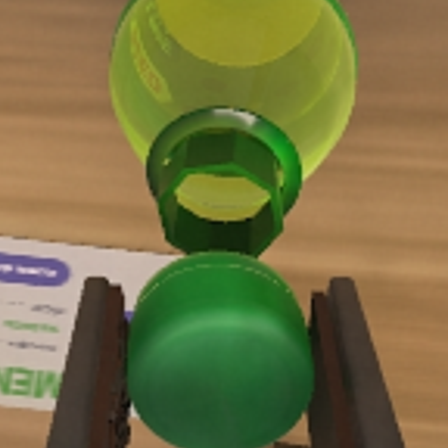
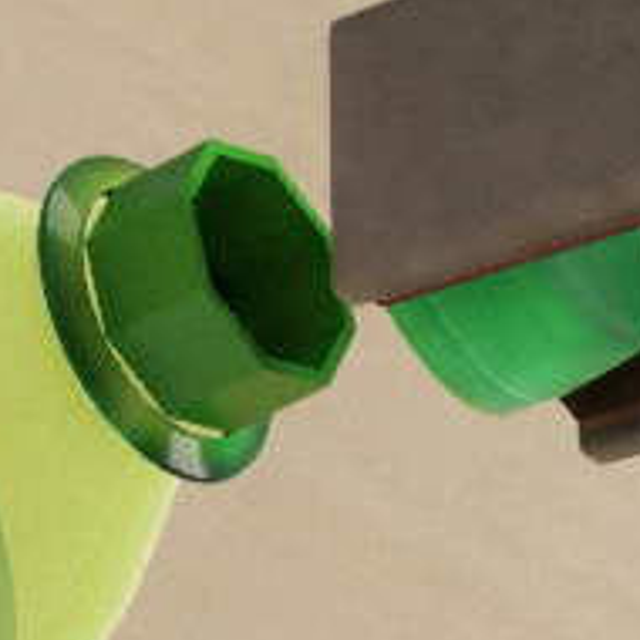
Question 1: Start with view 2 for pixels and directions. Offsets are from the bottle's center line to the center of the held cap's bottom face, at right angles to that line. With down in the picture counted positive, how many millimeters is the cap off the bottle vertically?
7 mm
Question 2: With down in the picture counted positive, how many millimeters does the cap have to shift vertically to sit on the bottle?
-7 mm
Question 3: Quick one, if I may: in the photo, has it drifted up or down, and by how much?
Down, 7 mm
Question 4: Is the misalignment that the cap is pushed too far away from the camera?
No
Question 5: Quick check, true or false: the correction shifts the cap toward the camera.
False
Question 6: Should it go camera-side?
No.
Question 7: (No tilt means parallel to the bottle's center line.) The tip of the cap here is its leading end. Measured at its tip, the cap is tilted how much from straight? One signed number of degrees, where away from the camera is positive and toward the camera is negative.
-7°
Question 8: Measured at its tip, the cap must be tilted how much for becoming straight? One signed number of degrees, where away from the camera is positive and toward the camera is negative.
+7°
